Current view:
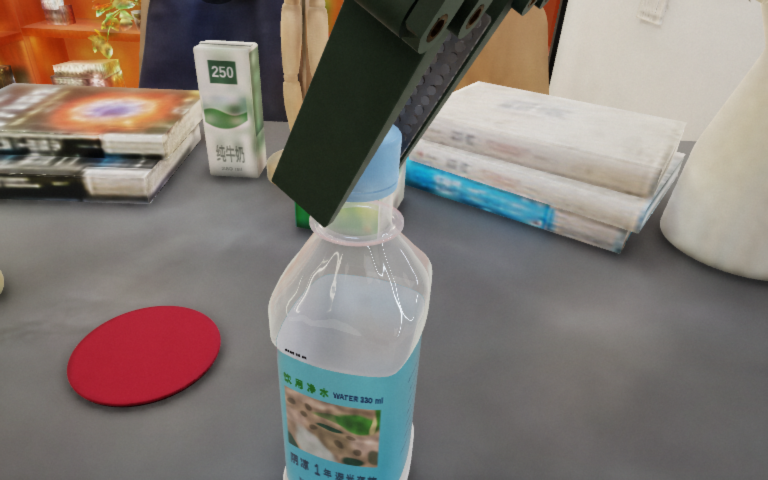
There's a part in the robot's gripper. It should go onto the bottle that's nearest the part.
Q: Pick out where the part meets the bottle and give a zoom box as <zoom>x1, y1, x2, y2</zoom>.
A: <zoom>250, 140, 440, 330</zoom>
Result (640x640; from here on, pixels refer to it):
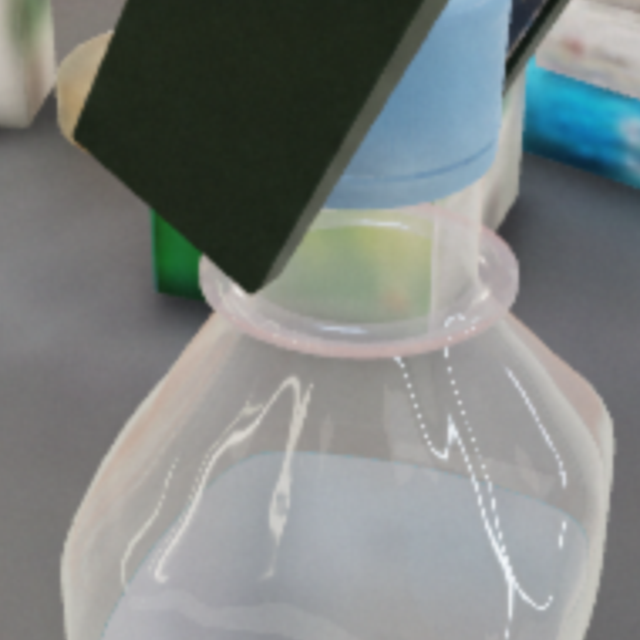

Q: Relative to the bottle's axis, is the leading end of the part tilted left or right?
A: Left

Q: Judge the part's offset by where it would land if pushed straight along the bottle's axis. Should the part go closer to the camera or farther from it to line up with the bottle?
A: Closer

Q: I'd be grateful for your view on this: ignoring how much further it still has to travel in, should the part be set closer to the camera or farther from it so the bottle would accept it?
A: closer

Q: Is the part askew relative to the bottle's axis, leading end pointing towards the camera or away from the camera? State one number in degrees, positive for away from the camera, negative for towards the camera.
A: 1

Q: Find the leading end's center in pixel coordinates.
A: (343, 137)

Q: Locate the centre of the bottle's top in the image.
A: (360, 263)

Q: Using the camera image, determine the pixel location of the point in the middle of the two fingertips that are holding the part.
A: (305, 112)

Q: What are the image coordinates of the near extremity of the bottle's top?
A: (359, 347)

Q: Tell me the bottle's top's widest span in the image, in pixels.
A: 321 px

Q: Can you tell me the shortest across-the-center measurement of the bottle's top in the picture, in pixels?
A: 154 px

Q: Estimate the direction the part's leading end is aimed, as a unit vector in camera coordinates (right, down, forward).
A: [-0.09, 0.84, 0.54]

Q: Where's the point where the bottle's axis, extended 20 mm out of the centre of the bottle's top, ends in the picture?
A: (364, 87)

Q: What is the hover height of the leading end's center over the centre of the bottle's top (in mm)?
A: 14 mm

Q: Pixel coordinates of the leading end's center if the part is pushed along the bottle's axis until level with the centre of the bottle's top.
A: (341, 257)
